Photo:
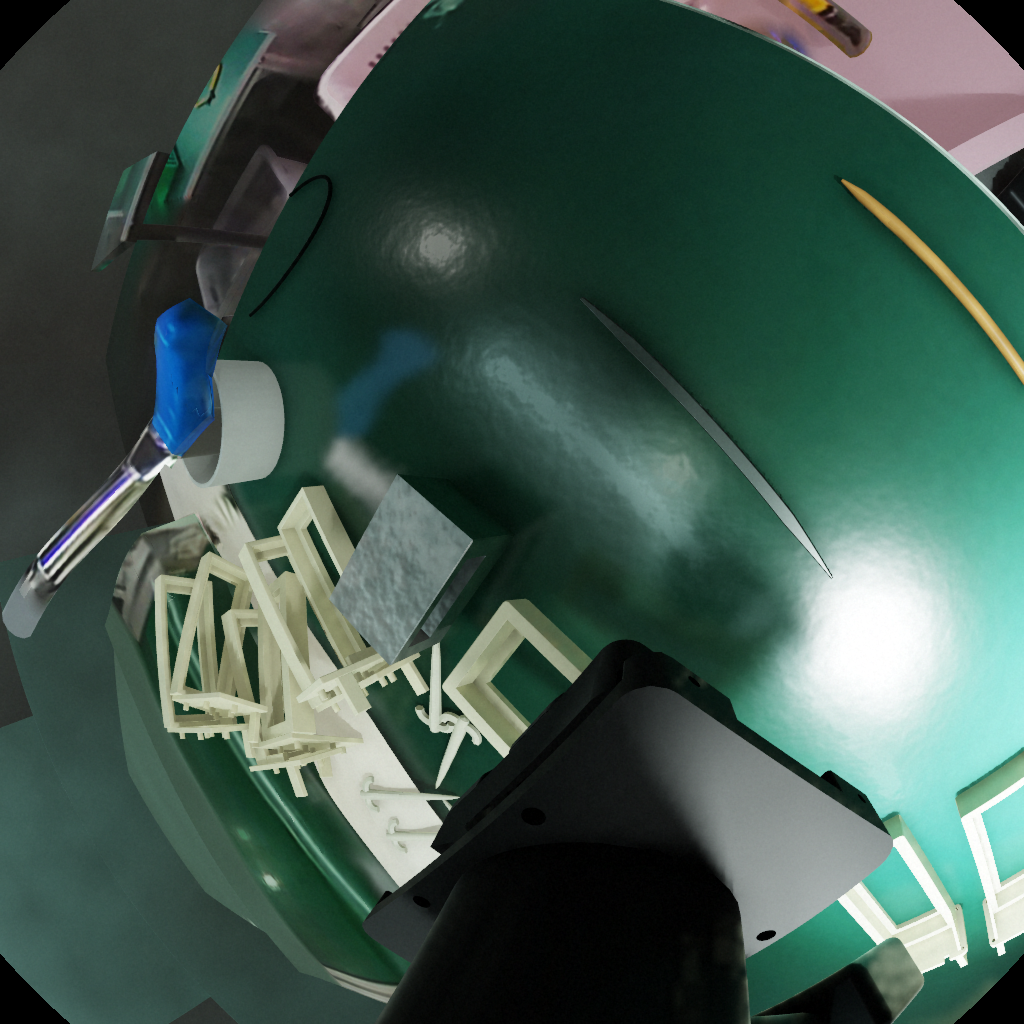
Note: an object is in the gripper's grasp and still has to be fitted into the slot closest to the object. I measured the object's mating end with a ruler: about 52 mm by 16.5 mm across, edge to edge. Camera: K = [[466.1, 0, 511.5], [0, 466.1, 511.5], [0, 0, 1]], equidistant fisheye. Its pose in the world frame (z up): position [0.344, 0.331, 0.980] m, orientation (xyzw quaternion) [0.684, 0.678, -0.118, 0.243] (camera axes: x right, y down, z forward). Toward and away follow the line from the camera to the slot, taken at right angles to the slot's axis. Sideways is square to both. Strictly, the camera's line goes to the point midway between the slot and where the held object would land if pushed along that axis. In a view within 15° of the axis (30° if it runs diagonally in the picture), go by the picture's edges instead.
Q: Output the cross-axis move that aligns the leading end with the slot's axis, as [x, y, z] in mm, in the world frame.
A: [3.5, -2.5, -8.9]
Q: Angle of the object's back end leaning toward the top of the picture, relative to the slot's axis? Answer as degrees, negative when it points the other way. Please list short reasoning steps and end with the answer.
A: Leading end at [482, 643]
30 mm back along its center line: [530, 693]
If it were straight, that would be at [535, 689]
The difference has a component of 5.7 px toward the bottom of the picture
At about 2.42 px/mm, that's 5.7 / 2.42 = 2.4 mm
Its back end leans asin(2.4 / 30) = 5° that way, so its leading end points toward the top of the picture
Answer: -5
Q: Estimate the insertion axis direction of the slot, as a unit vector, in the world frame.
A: [-0.58, -0.82, 0.00]
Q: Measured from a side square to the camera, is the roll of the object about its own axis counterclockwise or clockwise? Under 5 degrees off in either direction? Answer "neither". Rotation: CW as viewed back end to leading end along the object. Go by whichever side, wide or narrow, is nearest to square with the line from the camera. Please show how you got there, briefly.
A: Across its leading end, its midline runs from [451, 683] to [515, 597]
Square to the camera, that would run from [437, 683] to [526, 602]
So it's rolled about 30° counterclockwise
Answer: Counterclockwise
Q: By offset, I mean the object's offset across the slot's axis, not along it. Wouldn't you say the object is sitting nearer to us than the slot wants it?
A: Yes
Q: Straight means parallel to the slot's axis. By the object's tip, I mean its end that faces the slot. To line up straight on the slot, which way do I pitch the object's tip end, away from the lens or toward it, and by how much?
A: Toward the lens, 10°
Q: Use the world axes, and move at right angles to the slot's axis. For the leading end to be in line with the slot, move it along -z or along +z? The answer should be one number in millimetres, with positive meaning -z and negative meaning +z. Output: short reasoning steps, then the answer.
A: Move toward the bottom of the picture ≈ -2.6 mm, along [0.62, -0.43, 0.66]
Move to the far side ≈ 9.5 mm, along [0.54, -0.38, -0.76]
z: -2.6 × 0.66 + 9.5 × -0.76 = -8.9 mm
Answer: 8.9
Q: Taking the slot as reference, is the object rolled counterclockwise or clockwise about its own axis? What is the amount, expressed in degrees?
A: Clockwise, 1 degree
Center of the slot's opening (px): [446, 602]
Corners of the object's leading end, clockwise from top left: [505, 598], [525, 597], [462, 679], [440, 686]
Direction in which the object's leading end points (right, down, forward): [-0.67, -0.58, 0.47]
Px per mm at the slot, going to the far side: 0.6
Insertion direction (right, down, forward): [-0.74, -0.60, 0.31]
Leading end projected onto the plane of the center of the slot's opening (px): [437, 602]
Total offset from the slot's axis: 9.9 mm
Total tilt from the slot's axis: 11 degrees
